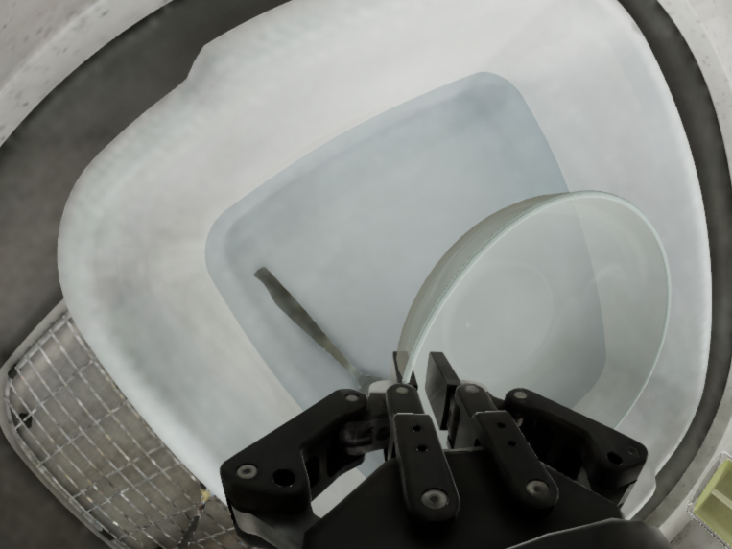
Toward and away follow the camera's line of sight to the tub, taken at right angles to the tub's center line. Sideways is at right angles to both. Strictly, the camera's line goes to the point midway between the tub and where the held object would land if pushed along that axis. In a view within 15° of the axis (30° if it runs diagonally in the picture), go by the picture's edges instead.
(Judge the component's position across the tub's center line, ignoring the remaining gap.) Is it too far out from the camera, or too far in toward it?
Too far out from the camera, 1.7 mm.

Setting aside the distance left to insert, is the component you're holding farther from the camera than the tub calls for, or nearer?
Farther

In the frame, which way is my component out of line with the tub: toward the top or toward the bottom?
top

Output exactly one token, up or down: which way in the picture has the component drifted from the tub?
up

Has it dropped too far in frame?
No

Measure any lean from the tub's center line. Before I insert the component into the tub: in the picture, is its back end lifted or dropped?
Dropped

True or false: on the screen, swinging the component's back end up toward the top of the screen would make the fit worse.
False
